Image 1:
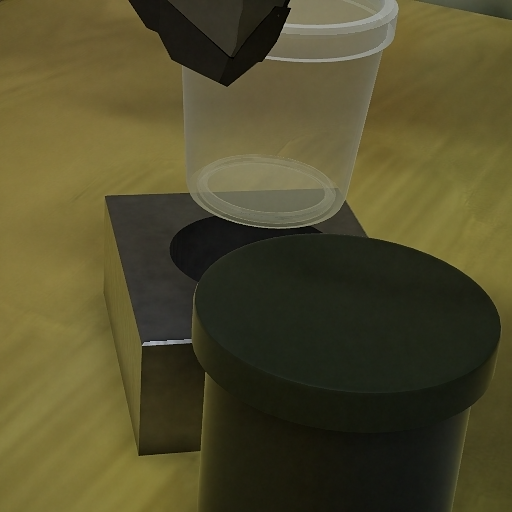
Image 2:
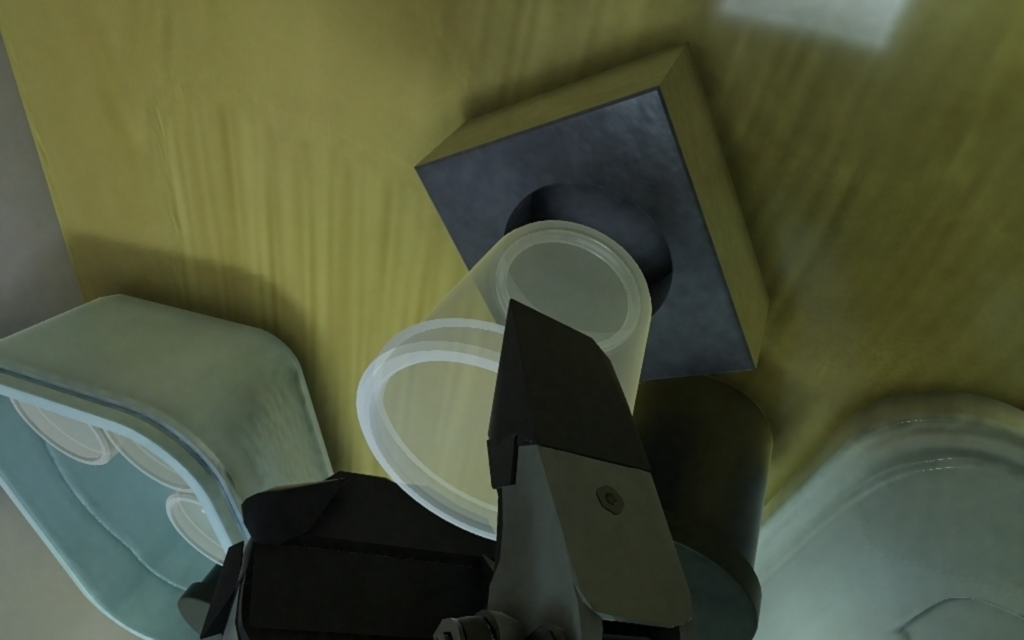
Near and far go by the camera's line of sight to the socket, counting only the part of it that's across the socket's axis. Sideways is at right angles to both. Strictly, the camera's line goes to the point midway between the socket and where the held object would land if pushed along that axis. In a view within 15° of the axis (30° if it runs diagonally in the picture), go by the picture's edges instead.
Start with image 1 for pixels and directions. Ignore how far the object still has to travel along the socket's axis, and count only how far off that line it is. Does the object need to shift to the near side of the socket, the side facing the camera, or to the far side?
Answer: near
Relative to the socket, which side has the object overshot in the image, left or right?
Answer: Right
